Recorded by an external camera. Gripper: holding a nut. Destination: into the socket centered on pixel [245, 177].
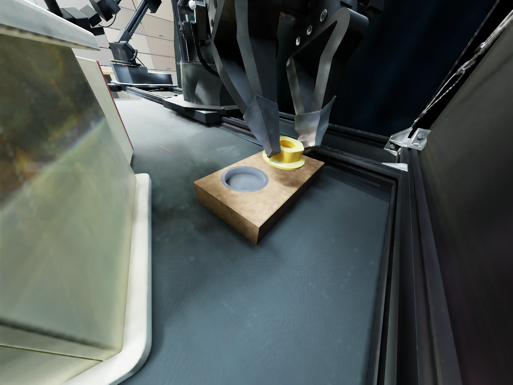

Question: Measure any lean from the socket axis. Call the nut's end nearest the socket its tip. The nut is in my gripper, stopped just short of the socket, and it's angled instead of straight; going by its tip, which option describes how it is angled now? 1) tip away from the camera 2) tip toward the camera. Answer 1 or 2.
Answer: 1
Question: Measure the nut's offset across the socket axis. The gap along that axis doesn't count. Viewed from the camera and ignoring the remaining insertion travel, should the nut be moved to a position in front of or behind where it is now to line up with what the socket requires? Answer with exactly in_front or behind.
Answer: behind
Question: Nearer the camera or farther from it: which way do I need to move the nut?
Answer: Farther from it.
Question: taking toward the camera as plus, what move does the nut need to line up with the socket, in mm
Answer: -3 mm
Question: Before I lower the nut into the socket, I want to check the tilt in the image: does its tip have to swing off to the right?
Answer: Yes
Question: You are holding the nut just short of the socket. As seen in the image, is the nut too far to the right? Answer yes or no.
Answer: Yes
